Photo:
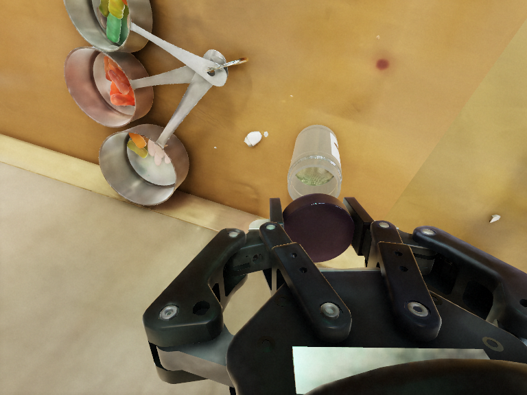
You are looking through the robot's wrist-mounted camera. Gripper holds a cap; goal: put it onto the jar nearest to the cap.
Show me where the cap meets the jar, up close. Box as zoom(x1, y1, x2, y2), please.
zoom(240, 130, 380, 270)
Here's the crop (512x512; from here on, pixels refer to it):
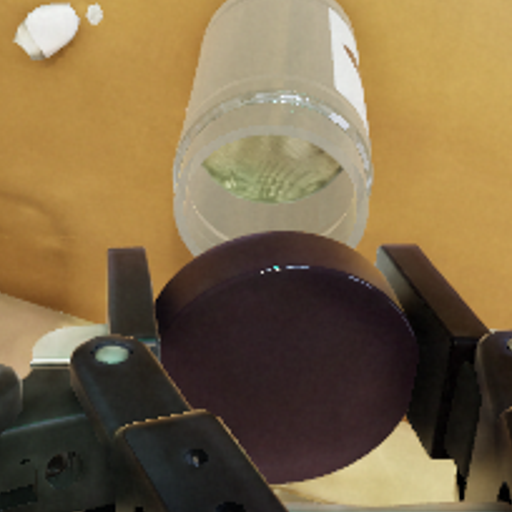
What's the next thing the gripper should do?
Swing the cap's tail end 11° left and 5° to the far side, pivoting on its leading end. Shift the cap 1.4 mm left and 5.5 mm to the near side. Then push it straight on.
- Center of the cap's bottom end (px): (270, 342)
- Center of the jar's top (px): (268, 211)
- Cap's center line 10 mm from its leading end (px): (280, 377)
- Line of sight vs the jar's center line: 31°
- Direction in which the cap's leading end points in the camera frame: [0.01, -0.48, 0.88]
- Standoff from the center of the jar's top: 34.8 mm
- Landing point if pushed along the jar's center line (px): (274, 234)
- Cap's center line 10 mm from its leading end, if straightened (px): (268, 381)
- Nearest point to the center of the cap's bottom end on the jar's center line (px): (263, 316)
